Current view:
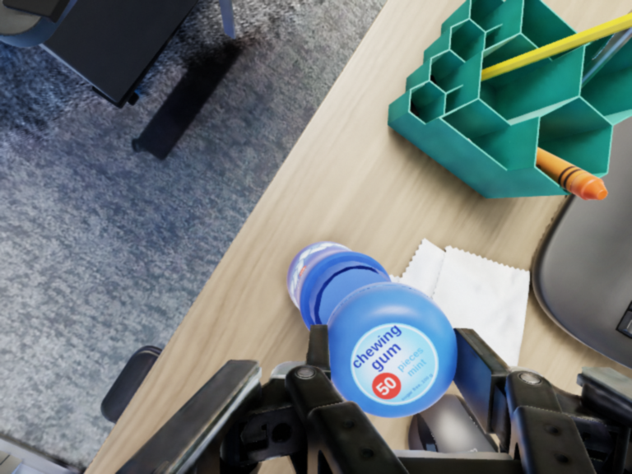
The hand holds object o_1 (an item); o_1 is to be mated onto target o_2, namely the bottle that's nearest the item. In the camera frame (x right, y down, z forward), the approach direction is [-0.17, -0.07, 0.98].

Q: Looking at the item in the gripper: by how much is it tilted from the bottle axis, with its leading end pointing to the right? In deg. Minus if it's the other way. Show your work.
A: Leading end at (386, 342)
20 mm back along its center line: (393, 364)
If it were straight, that would be at (404, 359)
The difference has a component of 10.5 px to the left
At about 2.49 px/mm, that's 10.5 / 2.49 = 4.2 mm
Its tail end leans asin(4.2 / 20) = 12° that way, so its leading end points to the right
Answer: +12
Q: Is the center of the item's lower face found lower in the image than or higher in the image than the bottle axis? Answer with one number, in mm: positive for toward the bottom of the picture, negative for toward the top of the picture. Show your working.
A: Leading end at (386, 342), bottle at (358, 308)
Gap along the axis ≈ 39.4 mm
Pushed straight on, it lands at (360, 317)
Its miss has a component of 8.7 px toward the bottom of the picture
Scale that way ≈ 1.85 px/mm
Offset = 8.7 / 1.85 = 4.7 mm
Answer: +4.7
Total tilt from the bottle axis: 13°
